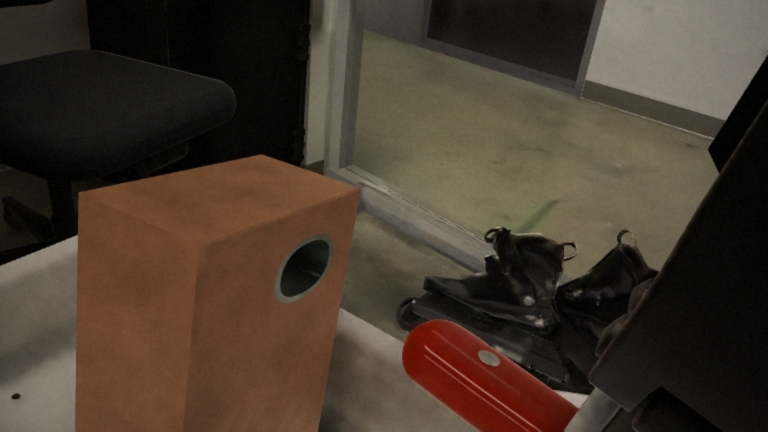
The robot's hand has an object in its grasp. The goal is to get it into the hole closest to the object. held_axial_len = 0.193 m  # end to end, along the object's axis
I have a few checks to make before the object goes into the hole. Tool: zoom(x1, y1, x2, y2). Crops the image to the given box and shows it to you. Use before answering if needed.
zoom(170, 22, 580, 432)
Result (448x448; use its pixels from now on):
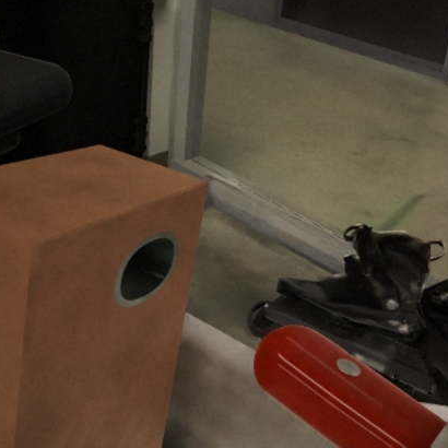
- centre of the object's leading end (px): (264, 341)
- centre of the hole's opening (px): (148, 268)
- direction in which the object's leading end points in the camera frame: [-0.75, -0.47, 0.46]
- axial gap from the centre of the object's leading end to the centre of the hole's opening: 0.029 m
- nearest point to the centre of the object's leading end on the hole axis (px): (273, 320)
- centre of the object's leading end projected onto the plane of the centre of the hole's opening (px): (139, 287)
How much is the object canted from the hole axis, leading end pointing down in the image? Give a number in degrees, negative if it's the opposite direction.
-11.5
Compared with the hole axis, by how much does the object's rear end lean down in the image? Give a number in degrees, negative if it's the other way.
11.5
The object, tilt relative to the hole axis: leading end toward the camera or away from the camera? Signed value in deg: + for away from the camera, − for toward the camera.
3.1
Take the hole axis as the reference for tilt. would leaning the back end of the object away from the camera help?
yes
